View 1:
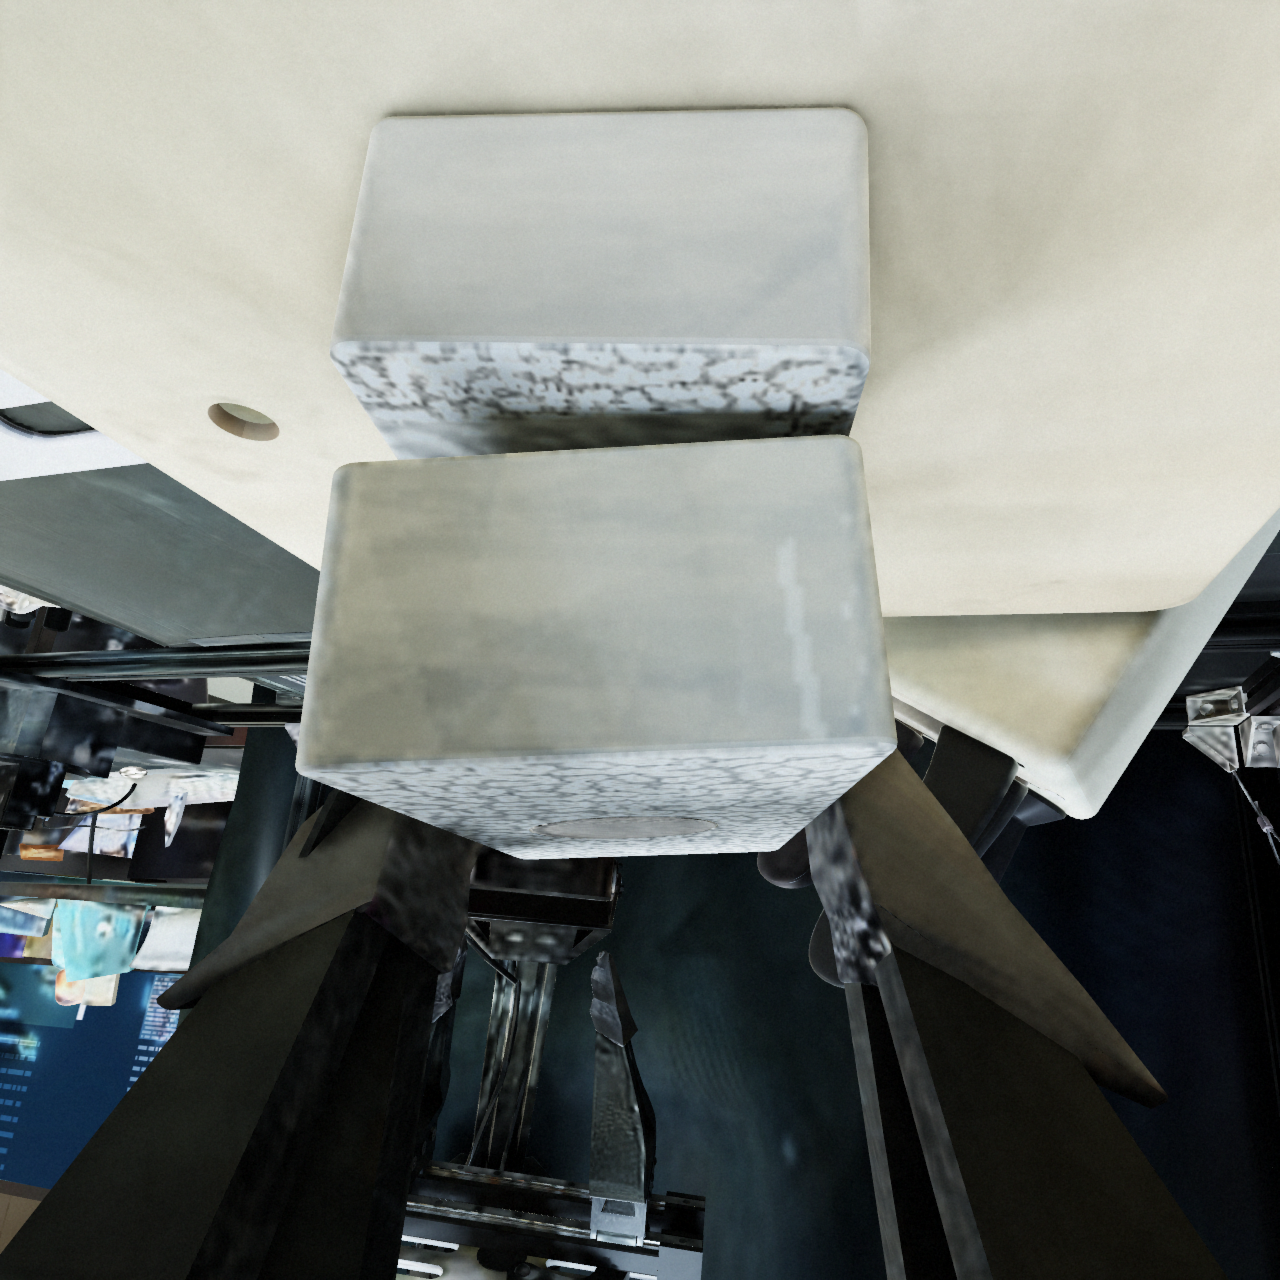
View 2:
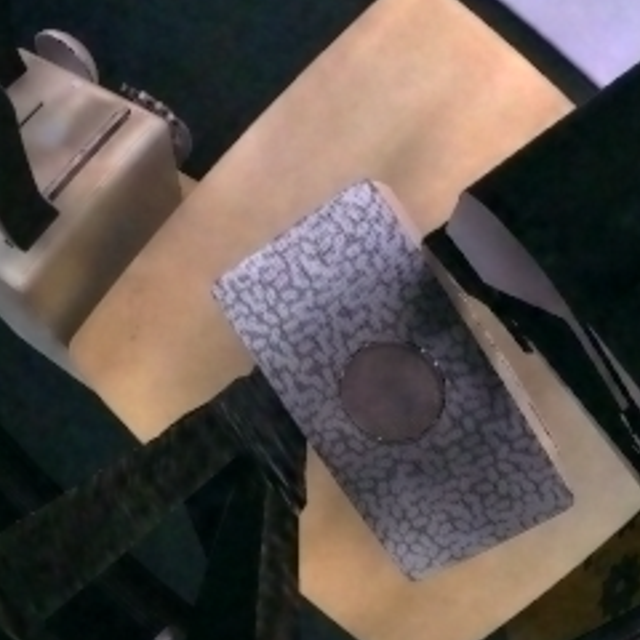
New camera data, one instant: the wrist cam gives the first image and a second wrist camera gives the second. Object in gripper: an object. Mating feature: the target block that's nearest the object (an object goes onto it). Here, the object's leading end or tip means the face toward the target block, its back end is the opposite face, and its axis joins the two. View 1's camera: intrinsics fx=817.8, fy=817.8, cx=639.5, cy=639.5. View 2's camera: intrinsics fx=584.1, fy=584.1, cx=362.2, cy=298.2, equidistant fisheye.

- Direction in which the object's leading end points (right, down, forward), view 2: [0.19, -0.15, 0.97]
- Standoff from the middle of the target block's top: 5.4 mm
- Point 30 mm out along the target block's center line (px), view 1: x=605, y=862
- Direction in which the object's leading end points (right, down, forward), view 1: [-0.03, -0.94, 0.33]
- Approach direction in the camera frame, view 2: [0.11, -0.09, 0.99]
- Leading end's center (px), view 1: x=627, y=626
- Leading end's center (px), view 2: x=406, y=369
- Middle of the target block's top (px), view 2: x=413, y=376
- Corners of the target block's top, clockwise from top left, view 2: x=253, y=286, x=393, y=189, x=567, y=458, x=429, y=540
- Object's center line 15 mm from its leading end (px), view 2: x=396, y=391
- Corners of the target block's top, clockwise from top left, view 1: x=303, y=337, x=884, y=347, x=781, y=674, x=527, y=660
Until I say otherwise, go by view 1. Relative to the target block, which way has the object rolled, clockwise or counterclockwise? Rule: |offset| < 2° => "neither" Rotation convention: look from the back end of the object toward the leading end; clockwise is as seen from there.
neither
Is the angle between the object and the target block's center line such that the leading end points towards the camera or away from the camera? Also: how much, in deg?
1.3° away
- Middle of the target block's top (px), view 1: x=631, y=568
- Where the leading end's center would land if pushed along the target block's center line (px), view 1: x=631, y=579
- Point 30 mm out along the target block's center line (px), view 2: x=410, y=414
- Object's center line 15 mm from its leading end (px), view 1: x=630, y=766
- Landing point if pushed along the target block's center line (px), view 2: x=407, y=364
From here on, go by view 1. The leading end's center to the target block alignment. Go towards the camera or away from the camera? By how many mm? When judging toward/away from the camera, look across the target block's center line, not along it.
3.0 mm towards
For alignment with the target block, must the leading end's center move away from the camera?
No
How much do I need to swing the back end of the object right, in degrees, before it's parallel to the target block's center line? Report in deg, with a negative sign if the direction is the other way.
-6.1
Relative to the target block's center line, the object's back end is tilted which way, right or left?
Right
